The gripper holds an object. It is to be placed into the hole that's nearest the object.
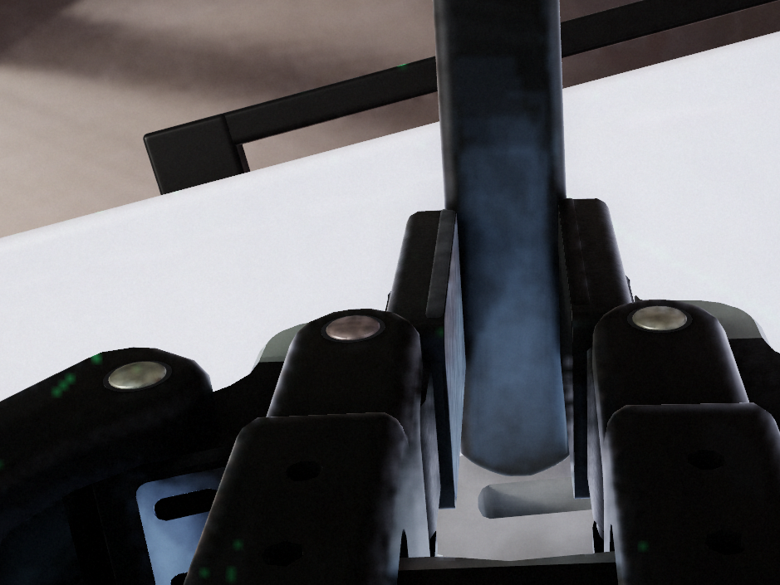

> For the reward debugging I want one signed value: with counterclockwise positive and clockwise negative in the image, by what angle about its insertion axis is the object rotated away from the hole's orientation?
-3.5°
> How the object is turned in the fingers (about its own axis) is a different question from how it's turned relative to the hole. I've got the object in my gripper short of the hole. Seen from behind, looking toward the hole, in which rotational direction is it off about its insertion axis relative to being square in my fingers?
Clockwise
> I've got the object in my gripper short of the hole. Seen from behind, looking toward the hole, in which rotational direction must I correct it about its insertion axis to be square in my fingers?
Counter-clockwise
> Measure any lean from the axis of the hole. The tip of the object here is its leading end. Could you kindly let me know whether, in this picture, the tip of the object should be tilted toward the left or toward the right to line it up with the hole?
The tip should be tilted toward the right.
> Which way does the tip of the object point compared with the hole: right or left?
Left
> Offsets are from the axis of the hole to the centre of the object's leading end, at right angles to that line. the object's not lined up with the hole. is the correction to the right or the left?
to the right
